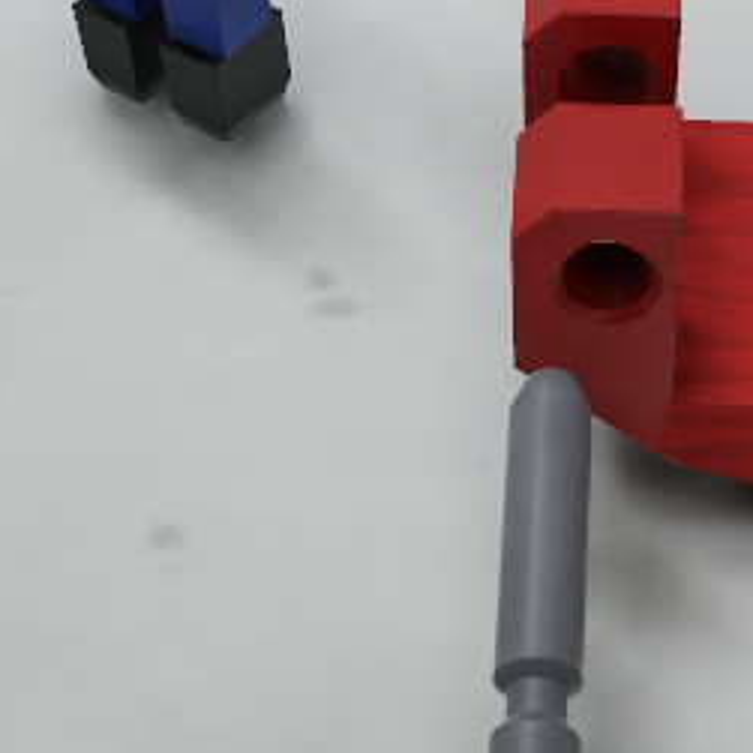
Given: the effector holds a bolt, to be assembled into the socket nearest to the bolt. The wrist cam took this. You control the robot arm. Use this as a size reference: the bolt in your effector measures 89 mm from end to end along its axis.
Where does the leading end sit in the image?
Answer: [552, 382]
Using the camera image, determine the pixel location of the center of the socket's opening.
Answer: [609, 85]
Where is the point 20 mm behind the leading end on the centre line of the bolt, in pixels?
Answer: [544, 550]
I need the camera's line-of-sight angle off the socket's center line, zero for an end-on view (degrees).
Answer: 39
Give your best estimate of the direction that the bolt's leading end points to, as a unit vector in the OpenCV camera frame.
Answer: [0.02, -0.86, 0.51]
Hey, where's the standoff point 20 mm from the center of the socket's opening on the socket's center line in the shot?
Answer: [607, 220]
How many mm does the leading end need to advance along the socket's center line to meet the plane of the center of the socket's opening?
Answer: 34.7 mm
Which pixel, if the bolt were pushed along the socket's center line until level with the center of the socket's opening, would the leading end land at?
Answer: [560, 139]
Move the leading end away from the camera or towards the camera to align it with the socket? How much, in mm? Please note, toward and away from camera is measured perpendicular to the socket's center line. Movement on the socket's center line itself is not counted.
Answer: 7.3 mm towards
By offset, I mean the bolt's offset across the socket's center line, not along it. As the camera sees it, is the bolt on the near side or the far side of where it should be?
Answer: the far side
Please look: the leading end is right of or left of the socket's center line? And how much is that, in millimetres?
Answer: 5.0 mm left
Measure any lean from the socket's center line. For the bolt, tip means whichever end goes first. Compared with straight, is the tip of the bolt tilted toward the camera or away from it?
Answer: The tip is tilted 2° toward the camera.
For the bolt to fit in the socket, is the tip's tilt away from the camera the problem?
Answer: No
